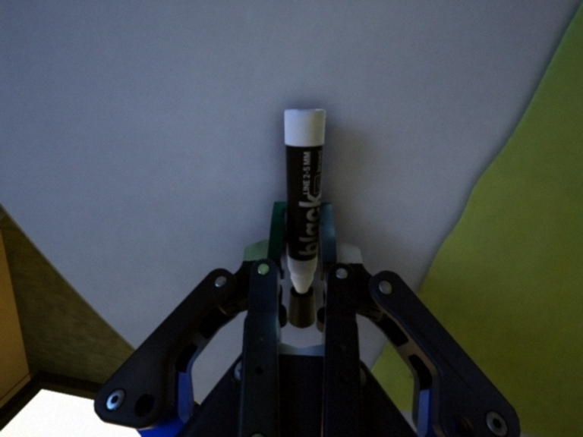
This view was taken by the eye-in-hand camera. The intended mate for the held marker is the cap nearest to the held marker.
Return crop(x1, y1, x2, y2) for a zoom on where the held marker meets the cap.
crop(260, 220, 360, 320)
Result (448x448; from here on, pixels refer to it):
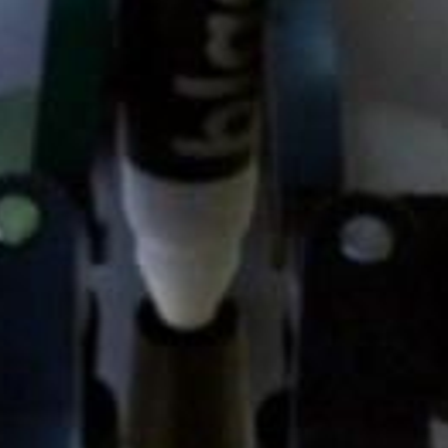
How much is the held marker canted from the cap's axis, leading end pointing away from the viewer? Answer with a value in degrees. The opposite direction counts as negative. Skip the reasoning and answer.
4
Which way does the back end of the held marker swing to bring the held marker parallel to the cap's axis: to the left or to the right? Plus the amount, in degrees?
0°
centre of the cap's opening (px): [187, 317]
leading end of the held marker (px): [186, 309]
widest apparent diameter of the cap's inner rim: 99 px
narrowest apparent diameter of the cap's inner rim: 62 px
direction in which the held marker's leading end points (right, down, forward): [0.01, 0.90, 0.43]
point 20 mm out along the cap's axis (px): [188, 201]
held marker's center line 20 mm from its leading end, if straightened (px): [188, 190]
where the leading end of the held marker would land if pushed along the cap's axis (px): [186, 324]
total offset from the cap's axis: 1.6 mm
